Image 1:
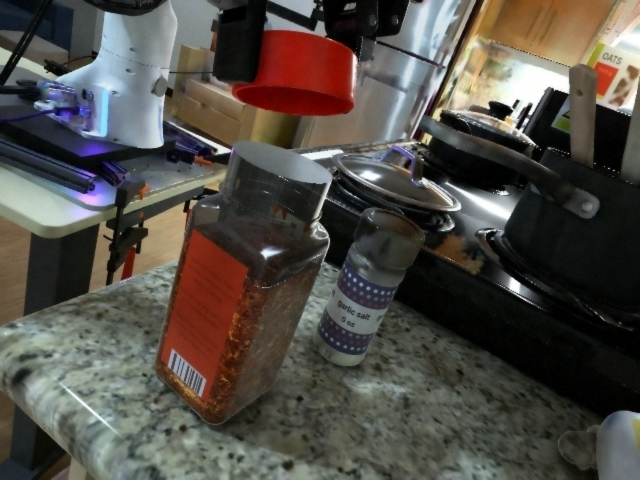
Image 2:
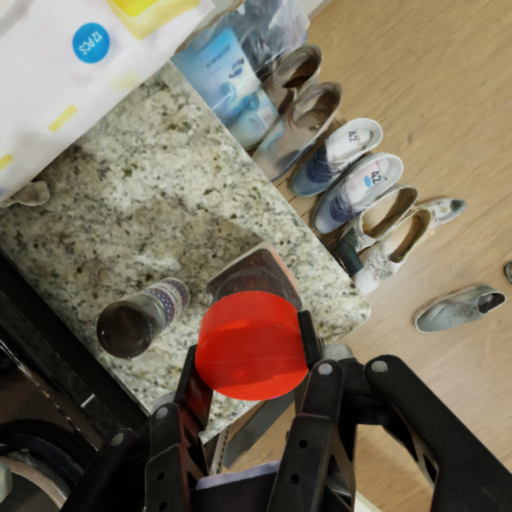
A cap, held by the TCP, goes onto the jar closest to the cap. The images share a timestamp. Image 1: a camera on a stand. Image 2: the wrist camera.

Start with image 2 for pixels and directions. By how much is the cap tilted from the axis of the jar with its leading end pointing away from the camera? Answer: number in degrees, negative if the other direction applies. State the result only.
-21
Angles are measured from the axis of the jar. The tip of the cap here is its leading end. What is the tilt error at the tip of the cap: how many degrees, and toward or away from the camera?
21° toward the camera
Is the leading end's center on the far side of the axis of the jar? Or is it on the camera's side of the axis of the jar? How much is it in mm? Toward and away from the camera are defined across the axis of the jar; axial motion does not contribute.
far side, 0.2 mm
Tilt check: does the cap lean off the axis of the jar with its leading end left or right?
left
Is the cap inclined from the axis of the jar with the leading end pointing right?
no
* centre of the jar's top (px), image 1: (284, 160)
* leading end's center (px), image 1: (293, 103)
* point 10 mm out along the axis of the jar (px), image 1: (290, 141)
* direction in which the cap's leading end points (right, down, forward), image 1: [-0.10, 0.99, 0.10]
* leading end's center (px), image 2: (252, 332)
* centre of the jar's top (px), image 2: (249, 314)
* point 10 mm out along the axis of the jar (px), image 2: (248, 319)
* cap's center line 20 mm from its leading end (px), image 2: (252, 361)
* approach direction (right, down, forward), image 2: [0.06, -0.12, 0.99]
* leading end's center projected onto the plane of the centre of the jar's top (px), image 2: (255, 316)
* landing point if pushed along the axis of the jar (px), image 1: (276, 158)
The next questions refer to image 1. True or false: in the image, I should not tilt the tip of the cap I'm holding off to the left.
False
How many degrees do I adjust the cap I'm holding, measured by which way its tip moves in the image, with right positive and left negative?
-12°
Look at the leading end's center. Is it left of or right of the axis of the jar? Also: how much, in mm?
left, 3.8 mm
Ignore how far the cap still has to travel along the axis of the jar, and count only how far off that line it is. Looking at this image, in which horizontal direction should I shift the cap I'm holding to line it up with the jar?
To the right.
